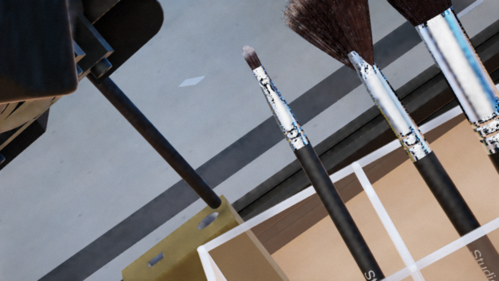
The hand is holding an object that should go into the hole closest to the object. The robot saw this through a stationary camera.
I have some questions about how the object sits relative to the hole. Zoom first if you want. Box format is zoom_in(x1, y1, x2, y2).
zoom_in(170, 130, 270, 230)
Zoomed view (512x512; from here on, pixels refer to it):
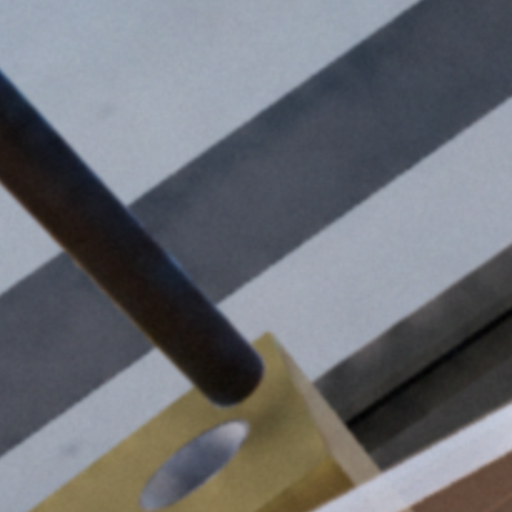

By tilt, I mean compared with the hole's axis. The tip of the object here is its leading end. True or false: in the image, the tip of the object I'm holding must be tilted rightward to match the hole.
False

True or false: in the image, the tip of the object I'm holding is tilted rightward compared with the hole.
True

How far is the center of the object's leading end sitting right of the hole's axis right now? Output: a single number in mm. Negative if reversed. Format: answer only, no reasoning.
6

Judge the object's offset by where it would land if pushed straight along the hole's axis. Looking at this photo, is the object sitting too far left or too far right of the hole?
It's sitting too far right.

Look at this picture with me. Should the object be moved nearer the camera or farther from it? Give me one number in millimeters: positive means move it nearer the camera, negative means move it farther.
-2 mm

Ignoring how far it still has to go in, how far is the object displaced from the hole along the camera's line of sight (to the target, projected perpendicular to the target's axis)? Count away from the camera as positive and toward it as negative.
-2 mm

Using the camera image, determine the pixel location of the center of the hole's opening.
[193, 464]

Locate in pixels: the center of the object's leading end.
[246, 391]

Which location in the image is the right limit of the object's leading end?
[272, 367]

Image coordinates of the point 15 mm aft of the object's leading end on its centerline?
[106, 241]

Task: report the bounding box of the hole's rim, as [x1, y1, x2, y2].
[143, 423, 244, 506]

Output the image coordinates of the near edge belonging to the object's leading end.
[253, 399]

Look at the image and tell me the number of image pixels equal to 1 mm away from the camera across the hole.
4.5

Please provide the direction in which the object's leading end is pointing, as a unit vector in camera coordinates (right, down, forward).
[0.64, 0.71, 0.29]

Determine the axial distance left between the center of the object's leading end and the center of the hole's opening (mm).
2

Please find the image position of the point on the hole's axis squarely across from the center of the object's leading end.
[173, 439]

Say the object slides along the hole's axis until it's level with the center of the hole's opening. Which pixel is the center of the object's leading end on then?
[266, 416]
